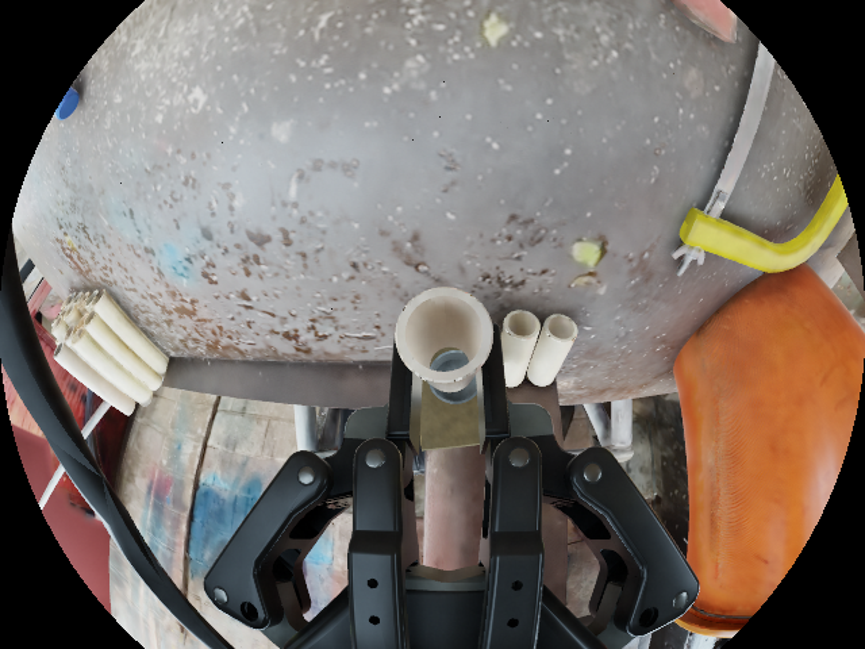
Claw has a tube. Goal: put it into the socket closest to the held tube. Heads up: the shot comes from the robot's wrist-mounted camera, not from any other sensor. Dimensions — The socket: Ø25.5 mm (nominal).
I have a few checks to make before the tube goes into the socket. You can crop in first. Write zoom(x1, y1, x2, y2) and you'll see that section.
zoom(340, 270, 560, 490)
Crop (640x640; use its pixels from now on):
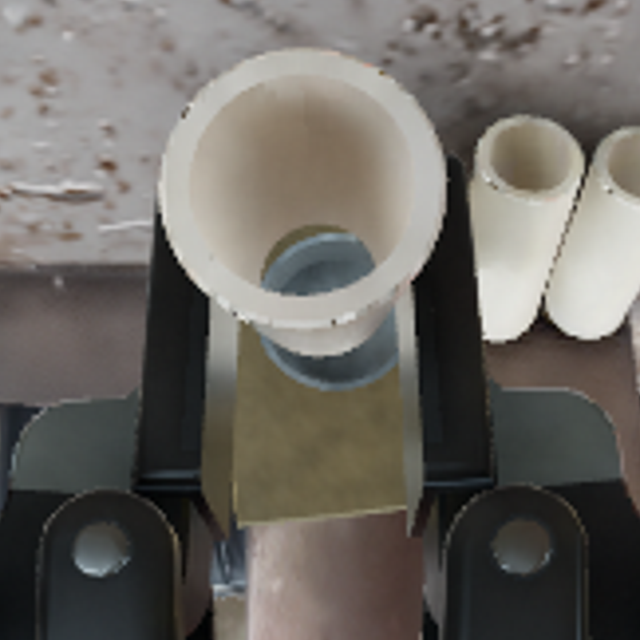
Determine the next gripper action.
Swing the tube's rear end 7° toward the top of the picture, pivoting on its leading end. Shift the tube 2 mm to the right. Then slide it straight in.
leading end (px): (319, 281)
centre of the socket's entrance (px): (336, 310)
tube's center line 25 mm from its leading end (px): (315, 257)
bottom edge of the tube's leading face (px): (320, 356)
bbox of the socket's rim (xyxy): [262, 239, 410, 383]
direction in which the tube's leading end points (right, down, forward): [0.08, 0.26, 0.96]
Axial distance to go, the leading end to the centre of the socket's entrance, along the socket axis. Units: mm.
Can't tell exactly when looking along the axis: about 18 to 34 mm. A side view would help.
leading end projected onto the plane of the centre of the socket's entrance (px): (323, 313)
